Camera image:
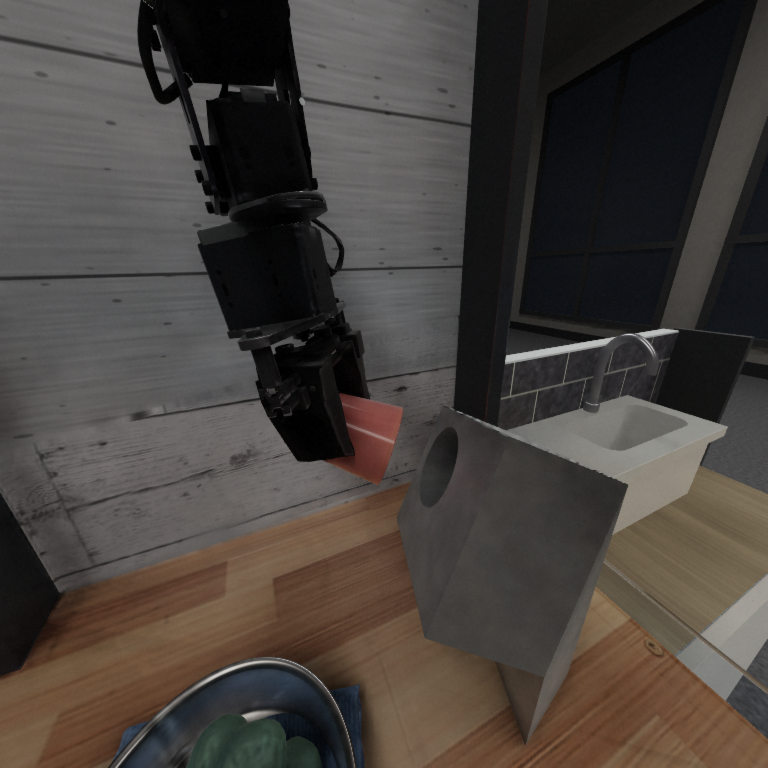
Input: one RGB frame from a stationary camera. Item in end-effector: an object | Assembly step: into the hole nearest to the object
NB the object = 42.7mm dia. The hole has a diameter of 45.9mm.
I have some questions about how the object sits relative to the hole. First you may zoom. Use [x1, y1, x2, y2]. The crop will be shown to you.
[290, 340, 500, 550]
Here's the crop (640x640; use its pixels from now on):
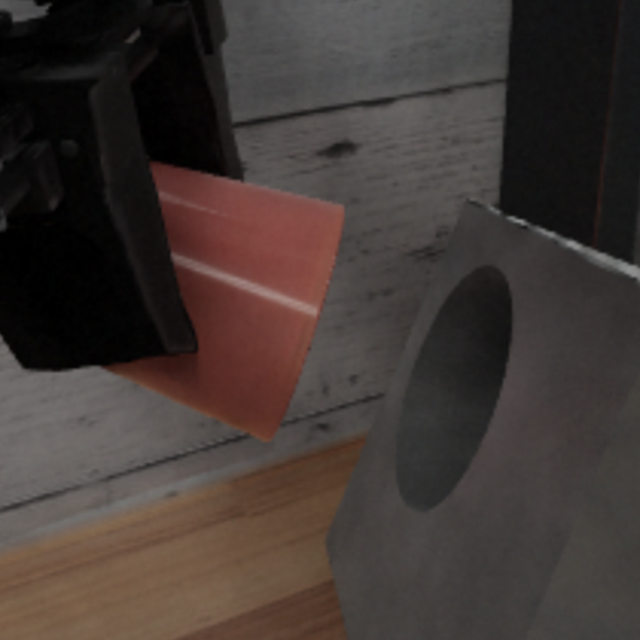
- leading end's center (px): (306, 320)
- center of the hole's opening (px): (449, 383)
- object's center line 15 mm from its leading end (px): (225, 293)
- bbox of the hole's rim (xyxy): [395, 265, 511, 512]
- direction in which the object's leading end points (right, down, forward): [0.95, 0.32, 0.00]
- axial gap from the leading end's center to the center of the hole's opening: 29.7 mm
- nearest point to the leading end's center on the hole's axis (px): (300, 325)
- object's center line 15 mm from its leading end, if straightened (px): (227, 290)
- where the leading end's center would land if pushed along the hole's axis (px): (458, 379)

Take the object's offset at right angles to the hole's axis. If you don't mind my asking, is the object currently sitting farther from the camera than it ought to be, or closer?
closer

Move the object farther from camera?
Yes

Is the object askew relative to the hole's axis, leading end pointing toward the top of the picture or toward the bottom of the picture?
up

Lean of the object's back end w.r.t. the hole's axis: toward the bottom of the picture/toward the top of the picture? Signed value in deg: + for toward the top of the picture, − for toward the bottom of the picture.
-3

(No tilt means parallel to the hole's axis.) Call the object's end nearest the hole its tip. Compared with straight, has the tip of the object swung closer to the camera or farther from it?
closer

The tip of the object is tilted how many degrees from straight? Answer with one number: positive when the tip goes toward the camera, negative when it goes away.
+6°
